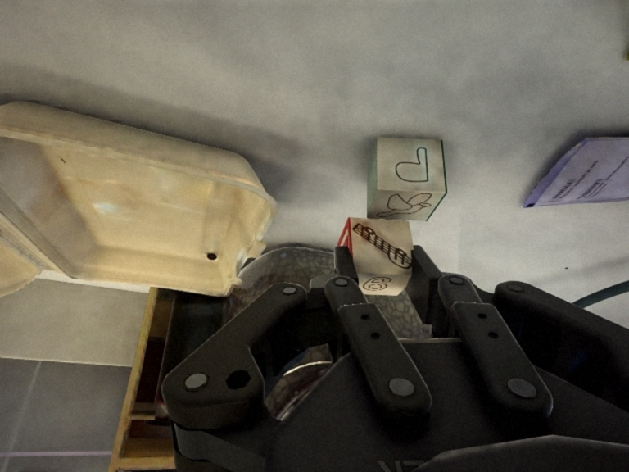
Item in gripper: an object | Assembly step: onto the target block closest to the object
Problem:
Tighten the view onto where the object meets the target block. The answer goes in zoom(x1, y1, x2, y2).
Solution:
zoom(300, 120, 510, 330)
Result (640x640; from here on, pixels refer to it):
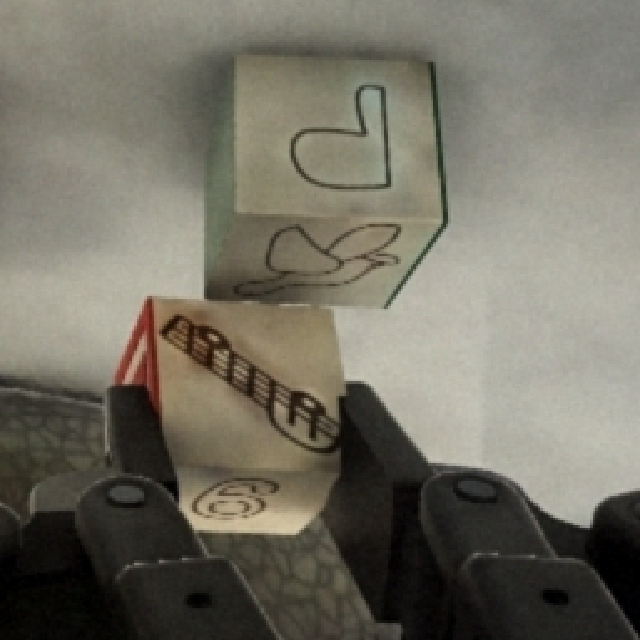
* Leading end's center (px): (217, 344)
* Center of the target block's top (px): (316, 265)
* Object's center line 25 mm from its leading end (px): (229, 480)
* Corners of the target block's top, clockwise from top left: (232, 211), (450, 222), (387, 310), (202, 301)
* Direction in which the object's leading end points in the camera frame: [0.00, -0.88, 0.47]
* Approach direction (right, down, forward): [0.05, -0.92, 0.39]
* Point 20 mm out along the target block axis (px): (322, 382)
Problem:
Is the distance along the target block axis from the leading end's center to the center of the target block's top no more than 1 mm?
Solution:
No
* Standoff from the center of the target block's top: 6.1 mm
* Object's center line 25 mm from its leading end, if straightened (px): (219, 484)
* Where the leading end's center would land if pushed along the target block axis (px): (217, 311)
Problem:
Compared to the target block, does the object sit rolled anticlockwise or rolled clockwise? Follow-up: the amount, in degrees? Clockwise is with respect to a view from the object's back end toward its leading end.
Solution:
Clockwise, 6°
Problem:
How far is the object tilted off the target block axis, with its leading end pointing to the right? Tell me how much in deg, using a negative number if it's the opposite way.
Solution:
-4
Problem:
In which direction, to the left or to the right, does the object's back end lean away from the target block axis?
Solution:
Right
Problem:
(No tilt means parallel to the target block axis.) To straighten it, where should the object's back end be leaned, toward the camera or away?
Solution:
It should be leaned away from the camera.
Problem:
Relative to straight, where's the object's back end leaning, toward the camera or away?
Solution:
It's leaning toward the camera.
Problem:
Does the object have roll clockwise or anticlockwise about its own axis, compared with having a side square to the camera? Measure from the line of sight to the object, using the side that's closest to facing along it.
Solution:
Clockwise
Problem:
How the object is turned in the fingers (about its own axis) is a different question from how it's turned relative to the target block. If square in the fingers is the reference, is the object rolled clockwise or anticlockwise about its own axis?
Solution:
Clockwise
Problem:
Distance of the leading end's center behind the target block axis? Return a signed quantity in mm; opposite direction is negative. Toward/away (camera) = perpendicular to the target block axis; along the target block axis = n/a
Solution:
15.6
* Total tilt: 6°
